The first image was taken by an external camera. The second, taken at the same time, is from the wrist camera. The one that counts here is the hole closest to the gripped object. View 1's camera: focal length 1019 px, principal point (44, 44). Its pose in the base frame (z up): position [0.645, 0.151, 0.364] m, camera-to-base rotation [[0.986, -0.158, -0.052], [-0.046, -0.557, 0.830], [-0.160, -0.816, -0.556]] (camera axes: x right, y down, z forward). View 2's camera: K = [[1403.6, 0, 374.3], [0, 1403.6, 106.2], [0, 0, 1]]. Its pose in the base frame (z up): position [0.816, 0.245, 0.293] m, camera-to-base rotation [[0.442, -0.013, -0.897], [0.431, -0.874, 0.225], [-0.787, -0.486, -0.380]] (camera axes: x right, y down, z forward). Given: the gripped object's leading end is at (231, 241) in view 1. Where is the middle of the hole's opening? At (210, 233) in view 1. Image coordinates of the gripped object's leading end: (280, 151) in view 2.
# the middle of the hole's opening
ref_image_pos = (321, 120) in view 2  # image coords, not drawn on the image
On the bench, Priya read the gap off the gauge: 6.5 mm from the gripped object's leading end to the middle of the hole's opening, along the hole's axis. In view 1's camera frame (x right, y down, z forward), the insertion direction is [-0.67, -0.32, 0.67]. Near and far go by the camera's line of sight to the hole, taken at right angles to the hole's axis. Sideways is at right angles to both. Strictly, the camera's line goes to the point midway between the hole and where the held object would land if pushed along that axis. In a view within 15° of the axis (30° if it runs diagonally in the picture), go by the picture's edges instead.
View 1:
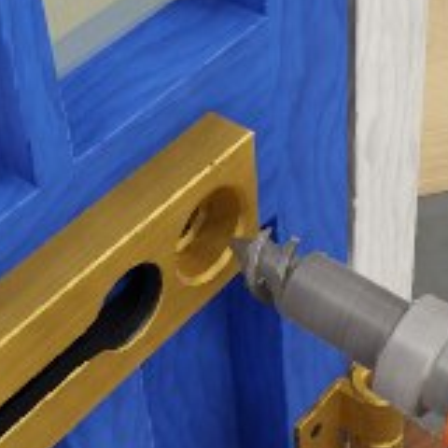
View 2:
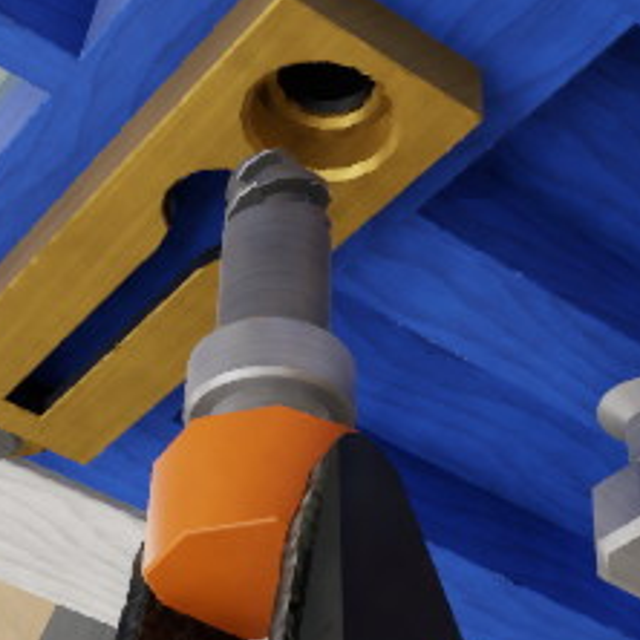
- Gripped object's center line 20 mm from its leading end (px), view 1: (335, 303)
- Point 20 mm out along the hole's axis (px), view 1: (306, 288)
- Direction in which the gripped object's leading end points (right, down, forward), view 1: [-0.70, -0.36, 0.62]
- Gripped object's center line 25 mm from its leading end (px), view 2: (274, 318)
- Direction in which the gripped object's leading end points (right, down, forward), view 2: [-0.02, -0.68, 0.74]
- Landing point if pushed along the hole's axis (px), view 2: (285, 115)
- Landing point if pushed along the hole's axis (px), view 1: (201, 224)

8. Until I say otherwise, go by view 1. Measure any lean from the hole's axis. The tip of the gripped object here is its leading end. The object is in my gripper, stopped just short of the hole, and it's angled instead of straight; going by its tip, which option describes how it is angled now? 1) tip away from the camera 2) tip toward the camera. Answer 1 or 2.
2

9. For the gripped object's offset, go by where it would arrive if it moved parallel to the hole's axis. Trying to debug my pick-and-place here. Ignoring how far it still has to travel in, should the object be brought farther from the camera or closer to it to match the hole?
Farther

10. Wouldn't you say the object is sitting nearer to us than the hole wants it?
Yes

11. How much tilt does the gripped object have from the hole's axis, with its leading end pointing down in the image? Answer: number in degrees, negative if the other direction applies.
-1
